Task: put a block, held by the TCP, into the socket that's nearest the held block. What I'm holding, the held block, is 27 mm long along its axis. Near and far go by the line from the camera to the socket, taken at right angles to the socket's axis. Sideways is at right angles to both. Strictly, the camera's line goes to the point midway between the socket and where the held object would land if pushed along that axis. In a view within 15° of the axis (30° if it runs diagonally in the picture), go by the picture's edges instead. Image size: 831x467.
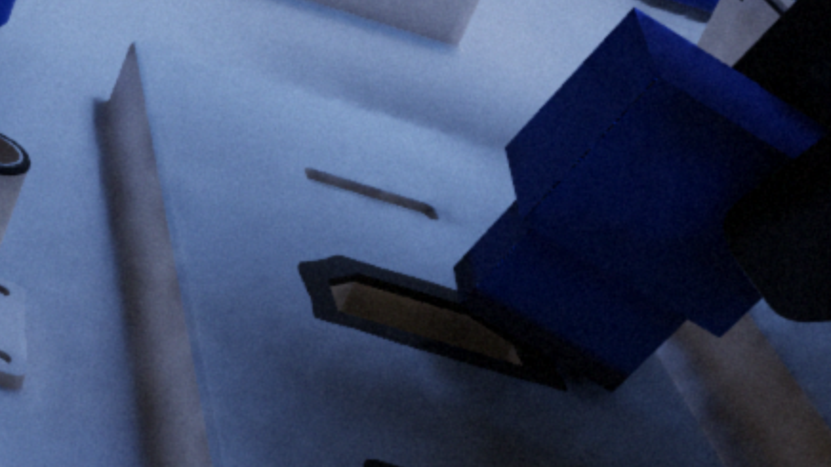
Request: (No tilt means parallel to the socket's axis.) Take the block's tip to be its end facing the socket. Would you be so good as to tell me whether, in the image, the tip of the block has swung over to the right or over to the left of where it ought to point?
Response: It has swung 15.8° over to the left.
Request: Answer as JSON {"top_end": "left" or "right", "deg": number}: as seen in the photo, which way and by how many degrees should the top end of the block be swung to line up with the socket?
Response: {"top_end": "left", "deg": 15.8}
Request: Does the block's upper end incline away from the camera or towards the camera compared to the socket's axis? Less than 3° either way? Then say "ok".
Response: towards
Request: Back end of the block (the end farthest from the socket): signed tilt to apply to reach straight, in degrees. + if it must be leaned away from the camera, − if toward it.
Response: 3.8°
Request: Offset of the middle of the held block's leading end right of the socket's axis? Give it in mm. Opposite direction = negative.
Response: +8.5
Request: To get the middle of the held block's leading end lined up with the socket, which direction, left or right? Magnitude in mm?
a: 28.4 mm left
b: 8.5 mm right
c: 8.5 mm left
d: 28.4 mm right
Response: c
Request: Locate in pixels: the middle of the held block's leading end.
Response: [530, 323]
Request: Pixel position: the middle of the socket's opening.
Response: [425, 314]
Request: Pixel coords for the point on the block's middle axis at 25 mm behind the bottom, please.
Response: [732, 117]
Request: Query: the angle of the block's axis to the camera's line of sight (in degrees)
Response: 67.5°
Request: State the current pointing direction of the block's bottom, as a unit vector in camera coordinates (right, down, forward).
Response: [-0.49, 0.67, 0.56]
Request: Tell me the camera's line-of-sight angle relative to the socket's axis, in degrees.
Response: 69.1°
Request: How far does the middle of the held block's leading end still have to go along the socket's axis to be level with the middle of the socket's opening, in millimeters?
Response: 3.0 mm
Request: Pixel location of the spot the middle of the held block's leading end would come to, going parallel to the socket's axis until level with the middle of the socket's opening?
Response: [516, 351]
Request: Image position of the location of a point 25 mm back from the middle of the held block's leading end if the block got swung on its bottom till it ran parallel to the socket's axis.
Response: [660, 69]
